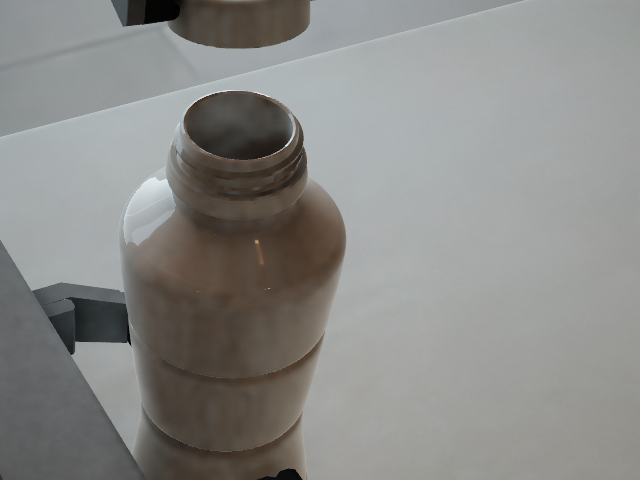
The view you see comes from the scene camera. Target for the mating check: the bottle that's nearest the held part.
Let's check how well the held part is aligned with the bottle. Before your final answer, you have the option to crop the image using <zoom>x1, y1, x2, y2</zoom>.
<zoom>40, 0, 310, 270</zoom>
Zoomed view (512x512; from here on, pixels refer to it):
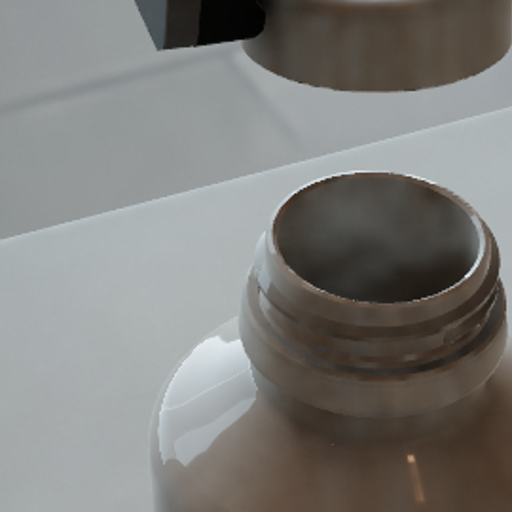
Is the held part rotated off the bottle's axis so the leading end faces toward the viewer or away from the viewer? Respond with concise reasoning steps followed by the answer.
If it were straight, the held part would be seen about 55° from end-on
It's seen about 67° from end-on
Its upper end leans 67 - 55 = 12° away from the viewer, so its leading end points toward the viewer
=> toward
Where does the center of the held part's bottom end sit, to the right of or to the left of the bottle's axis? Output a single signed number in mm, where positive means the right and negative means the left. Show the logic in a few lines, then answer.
Leading end at [376, 39], bottle at [378, 236]
Gap along the axis ≈ 30.5 mm
Pushed straight on, it lands at [366, 209]
Its miss has a component of 13.6 px to the left
Scale that way ≈ 6.8 px/mm
Offset = 13.6 / 6.8 = 2.0 mm
=> -2.0
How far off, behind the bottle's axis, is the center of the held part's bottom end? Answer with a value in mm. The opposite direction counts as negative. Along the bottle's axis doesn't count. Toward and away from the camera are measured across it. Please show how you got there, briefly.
Leading end at [376, 39], bottle at [378, 236]
Gap along the axis ≈ 30.5 mm
Pushed straight on, it lands at [366, 209]
Its miss has a component of 25.8 px away from the viewer
Scale that way ≈ 4.17 px/mm
Offset = 25.8 / 4.17 = 6.2 mm
=> 6.2
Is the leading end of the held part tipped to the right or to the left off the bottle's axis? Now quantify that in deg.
right, 3°
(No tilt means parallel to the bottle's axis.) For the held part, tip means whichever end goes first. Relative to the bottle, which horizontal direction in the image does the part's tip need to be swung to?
Left
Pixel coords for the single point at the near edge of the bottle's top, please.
[374, 308]
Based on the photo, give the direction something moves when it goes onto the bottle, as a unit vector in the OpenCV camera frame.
[-0.08, 0.75, 0.66]
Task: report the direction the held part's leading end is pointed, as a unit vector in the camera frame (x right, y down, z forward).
[-0.02, 0.87, 0.50]
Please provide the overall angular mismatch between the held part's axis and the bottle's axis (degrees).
12°
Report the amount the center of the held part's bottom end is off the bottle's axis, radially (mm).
6.5 mm
